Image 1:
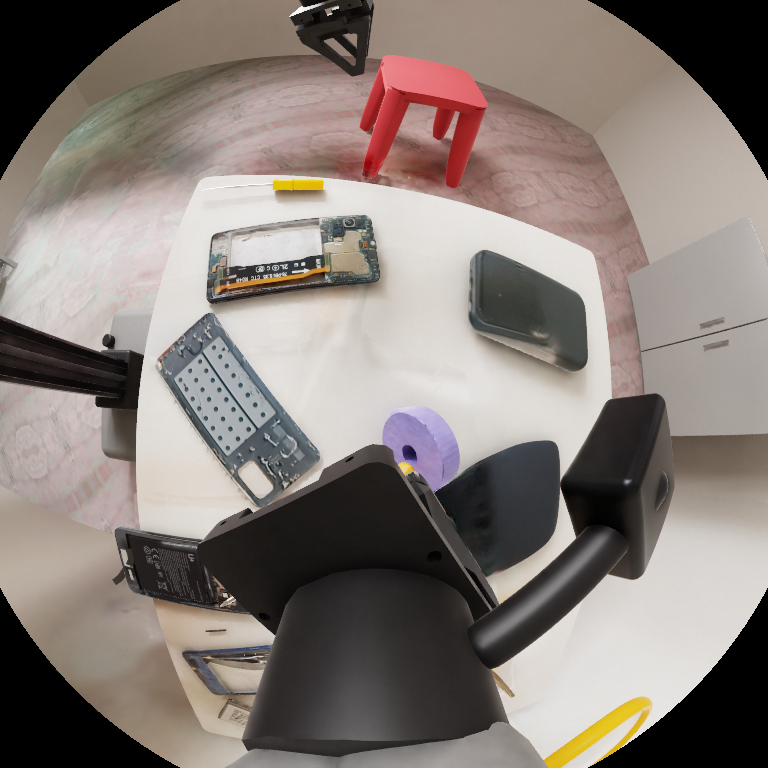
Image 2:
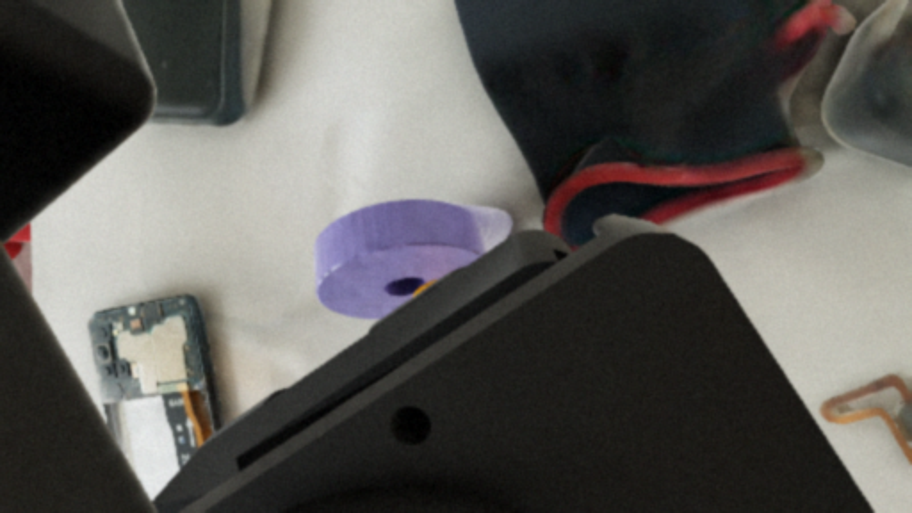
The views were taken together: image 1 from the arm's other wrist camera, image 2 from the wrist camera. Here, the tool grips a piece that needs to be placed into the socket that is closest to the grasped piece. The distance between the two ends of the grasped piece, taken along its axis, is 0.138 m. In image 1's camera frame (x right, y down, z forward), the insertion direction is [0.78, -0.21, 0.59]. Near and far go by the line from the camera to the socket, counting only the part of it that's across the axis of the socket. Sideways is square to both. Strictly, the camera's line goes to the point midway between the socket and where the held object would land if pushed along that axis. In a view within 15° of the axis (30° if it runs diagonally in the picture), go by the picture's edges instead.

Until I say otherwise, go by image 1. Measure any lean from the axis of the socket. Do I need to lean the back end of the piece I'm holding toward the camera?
Yes.
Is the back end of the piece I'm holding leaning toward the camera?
No.
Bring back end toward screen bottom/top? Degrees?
Toward screen top, 13°
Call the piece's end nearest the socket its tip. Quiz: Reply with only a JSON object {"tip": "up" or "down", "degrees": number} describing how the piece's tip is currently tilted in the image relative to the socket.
{"tip": "up", "degrees": 13}
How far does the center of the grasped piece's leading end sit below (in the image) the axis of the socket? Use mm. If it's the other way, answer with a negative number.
7
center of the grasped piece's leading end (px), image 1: [409, 468]
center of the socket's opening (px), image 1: [409, 455]
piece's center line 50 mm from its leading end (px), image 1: [346, 519]
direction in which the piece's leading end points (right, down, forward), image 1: [0.73, -0.47, 0.50]
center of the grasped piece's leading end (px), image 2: [428, 287]
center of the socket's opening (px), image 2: [405, 287]
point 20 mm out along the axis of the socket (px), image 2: [414, 347]
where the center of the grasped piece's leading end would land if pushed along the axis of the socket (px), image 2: [426, 279]
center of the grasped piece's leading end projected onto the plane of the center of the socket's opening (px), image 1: [413, 466]
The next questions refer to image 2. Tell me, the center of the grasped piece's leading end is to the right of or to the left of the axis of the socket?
right
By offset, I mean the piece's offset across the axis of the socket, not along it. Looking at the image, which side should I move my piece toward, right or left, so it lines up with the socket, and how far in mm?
Left, 7 mm
